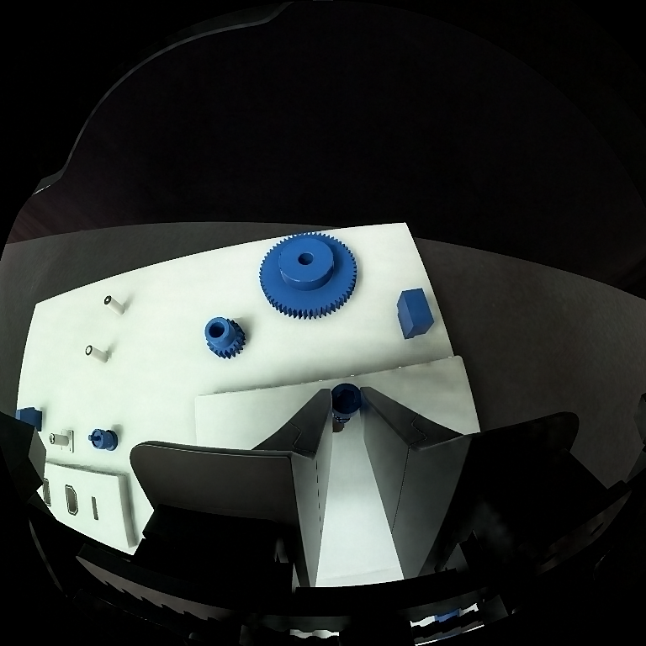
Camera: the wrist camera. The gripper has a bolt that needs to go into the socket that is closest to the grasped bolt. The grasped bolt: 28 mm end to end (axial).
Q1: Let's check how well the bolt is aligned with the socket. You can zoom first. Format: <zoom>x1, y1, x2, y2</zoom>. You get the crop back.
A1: <zoom>300, 360, 400, 460</zoom>
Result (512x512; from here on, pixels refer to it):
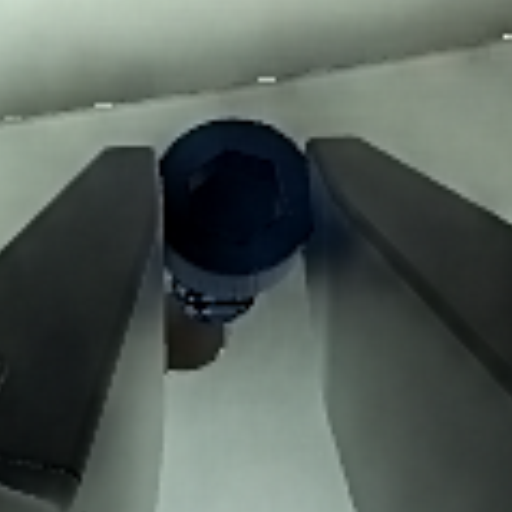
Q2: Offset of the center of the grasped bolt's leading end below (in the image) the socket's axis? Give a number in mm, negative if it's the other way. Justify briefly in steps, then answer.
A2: Leading end at (215, 281), socket at (183, 324)
Gap along the axis ≈ 6.1 mm
Pushed straight in, it lands at (214, 287)
Its miss has a component of 36.3 px up in the image
Scale that way ≈ 10.13 px/mm
Offset = 36.3 / 10.13 = 3.6 mm
=> -3.6
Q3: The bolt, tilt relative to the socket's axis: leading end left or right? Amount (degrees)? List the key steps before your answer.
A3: Leading end at (215, 281)
20 mm back along its center line: (228, 224)
If it were straight, that would be at (223, 259)
The difference has a component of 6.0 px right
At about 12.58 px/mm, that's 6.0 / 12.58 = 0.5 mm
Its rear end leans asin(0.5 / 20) = 1° that way, so its leading end points left
=> Left, 1 deg
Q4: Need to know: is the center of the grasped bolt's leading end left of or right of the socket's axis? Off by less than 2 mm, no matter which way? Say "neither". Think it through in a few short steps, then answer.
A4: Leading end at (215, 281), socket at (183, 324)
Gap along the axis ≈ 6.1 mm
Pushed straight in, it lands at (214, 287)
Its miss has a component of 30.5 px right
Scale that way ≈ 10.36 px/mm
Offset = 30.5 / 10.36 = 2.9 mm
=> Right
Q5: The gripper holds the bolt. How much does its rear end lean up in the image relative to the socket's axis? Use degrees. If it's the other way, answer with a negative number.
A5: 8
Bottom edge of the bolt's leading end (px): (216, 324)
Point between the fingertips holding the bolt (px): (213, 206)
